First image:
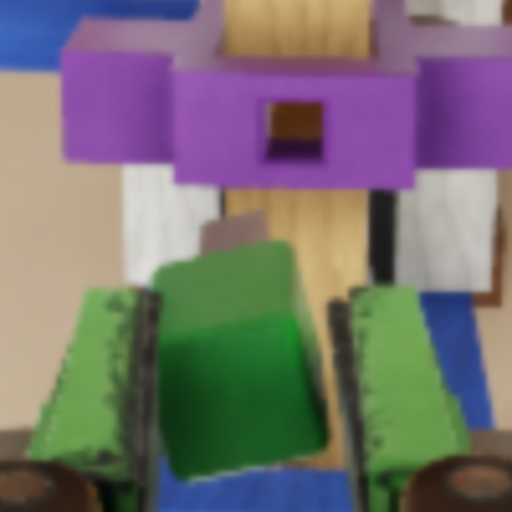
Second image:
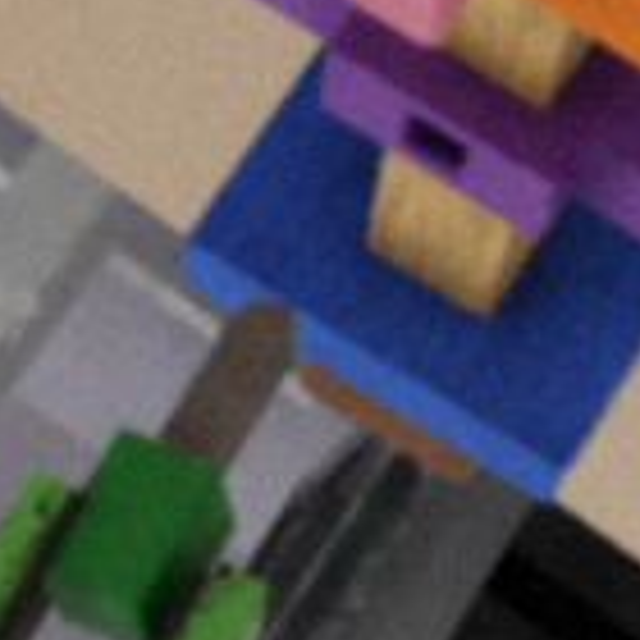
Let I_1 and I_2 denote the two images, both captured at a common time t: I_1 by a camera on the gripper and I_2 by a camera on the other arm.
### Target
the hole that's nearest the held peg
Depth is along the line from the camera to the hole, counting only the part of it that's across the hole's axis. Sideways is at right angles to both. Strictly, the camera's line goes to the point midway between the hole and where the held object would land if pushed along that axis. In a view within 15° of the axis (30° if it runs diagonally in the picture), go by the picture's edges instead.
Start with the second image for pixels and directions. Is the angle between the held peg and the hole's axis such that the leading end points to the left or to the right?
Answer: left
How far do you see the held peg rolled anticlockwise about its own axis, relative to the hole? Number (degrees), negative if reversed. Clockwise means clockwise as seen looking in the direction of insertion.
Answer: 14
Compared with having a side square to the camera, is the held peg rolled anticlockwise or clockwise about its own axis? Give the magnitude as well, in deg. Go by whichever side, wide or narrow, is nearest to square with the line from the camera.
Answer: Hard to tell from this view: probably between 15 degrees anticlockwise and 51 degrees anticlockwise. I'd look again from closer, or from another side.
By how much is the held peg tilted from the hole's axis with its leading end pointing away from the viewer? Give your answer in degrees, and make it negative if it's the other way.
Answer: 4
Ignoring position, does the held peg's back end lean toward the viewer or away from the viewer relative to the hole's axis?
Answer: toward
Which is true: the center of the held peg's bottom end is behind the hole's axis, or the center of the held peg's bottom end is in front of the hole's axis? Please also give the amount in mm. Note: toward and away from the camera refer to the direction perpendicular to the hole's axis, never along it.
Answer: behind, 3.9 mm
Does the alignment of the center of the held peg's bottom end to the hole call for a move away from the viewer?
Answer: no
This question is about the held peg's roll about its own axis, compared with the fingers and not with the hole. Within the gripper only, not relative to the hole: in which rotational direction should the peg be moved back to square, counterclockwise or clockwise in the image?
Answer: Clockwise
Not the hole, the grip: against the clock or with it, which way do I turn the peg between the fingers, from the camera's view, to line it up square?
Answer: with
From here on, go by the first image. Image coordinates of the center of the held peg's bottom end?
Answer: (241, 232)
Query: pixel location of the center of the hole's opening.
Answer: (293, 131)
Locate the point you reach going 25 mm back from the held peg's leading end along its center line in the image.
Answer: (237, 303)
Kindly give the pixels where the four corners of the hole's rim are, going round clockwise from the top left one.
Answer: (261, 100), (326, 102), (325, 162), (261, 161)
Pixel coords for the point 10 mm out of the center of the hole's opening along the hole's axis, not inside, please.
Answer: (291, 154)
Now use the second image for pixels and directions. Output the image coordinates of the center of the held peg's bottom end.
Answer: (279, 311)
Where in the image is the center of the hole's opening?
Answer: (435, 146)
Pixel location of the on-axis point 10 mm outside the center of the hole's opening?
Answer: (399, 200)
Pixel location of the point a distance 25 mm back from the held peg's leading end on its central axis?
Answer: (192, 454)
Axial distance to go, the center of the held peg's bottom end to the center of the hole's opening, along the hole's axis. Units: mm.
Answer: 32.4 mm
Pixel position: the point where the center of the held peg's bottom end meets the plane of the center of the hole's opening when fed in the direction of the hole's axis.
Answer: (399, 135)
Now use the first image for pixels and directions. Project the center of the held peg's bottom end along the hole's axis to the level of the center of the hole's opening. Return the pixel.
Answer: (256, 150)
